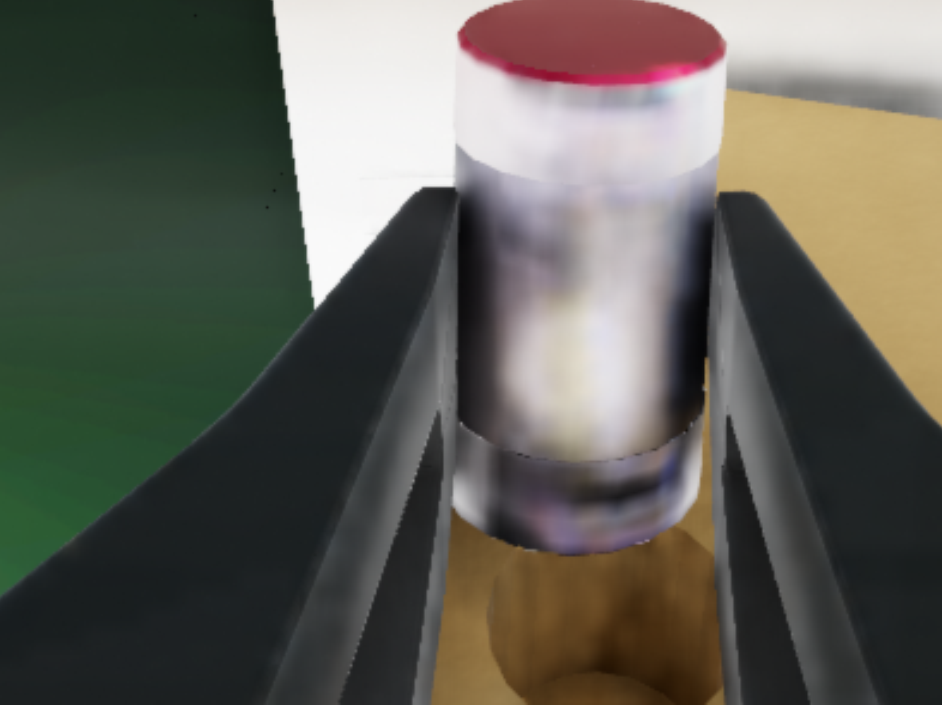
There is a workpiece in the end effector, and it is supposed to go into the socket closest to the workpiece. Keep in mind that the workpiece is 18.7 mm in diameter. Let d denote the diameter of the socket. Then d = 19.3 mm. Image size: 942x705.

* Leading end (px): [571, 477]
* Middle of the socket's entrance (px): [614, 615]
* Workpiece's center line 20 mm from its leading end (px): [583, 219]
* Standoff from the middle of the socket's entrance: 14 mm
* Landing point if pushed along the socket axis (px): [560, 610]
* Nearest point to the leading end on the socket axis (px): [627, 483]
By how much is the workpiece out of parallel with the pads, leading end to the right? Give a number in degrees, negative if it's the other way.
-2
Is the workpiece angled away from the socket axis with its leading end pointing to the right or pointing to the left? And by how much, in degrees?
2 degrees right
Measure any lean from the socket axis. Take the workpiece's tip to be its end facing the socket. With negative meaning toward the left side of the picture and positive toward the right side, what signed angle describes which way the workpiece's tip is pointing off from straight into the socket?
+2°
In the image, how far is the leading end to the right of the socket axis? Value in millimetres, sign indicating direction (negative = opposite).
-4
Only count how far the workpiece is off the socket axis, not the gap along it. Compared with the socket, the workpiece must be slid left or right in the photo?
Right
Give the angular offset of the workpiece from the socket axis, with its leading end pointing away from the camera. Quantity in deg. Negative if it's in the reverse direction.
-16
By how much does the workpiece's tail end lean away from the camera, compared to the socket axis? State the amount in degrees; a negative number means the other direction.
16
